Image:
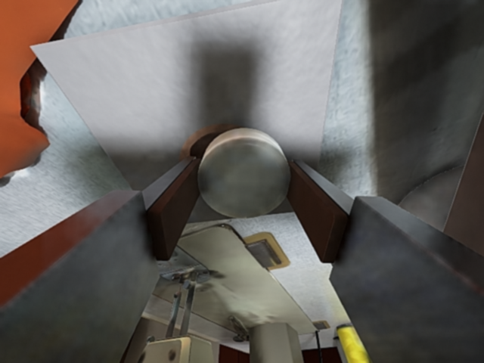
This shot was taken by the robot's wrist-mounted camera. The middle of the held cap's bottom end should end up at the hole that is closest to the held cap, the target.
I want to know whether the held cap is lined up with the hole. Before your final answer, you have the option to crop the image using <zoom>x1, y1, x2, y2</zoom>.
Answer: <zoom>160, 40, 380, 260</zoom>
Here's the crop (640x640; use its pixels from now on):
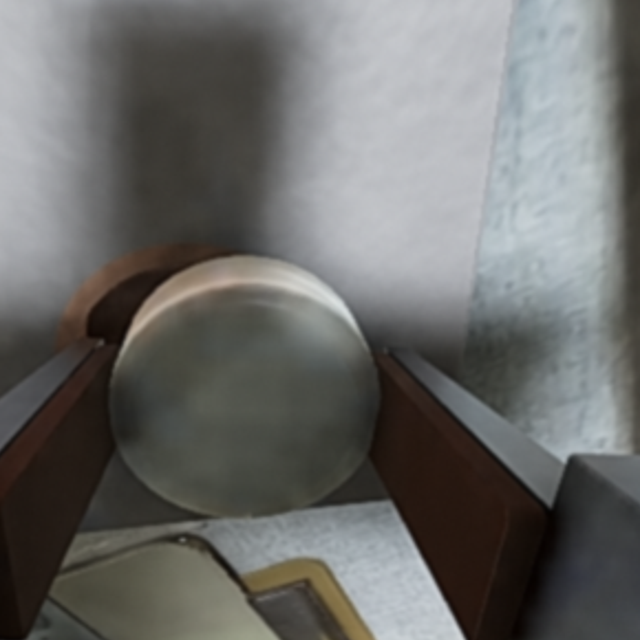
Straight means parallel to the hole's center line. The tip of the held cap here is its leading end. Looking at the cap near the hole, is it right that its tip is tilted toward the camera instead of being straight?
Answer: No
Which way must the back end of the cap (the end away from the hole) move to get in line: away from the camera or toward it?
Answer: Away from the camera
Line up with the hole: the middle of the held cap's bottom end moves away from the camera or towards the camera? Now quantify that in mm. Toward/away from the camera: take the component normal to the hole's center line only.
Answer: 3.5 mm away
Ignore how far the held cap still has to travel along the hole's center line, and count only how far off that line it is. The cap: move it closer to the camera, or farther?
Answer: Farther
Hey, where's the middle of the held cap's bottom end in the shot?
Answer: [242, 371]
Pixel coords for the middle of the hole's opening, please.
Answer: [193, 375]
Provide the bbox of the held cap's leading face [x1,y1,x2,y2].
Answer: [124, 255, 360, 462]
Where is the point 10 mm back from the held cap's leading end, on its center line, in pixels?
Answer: [244, 402]
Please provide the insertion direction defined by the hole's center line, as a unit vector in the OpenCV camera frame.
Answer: [-0.02, -0.62, 0.78]
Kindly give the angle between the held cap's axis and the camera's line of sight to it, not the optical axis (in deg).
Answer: 29.1
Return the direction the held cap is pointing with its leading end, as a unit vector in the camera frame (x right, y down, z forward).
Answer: [-0.02, -0.55, 0.83]
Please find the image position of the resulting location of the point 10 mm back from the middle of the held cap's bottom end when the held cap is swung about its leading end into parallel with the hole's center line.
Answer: [244, 406]
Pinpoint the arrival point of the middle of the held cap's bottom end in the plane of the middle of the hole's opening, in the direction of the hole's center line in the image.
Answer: [242, 361]
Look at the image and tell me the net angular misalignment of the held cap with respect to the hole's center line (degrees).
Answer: 5.0
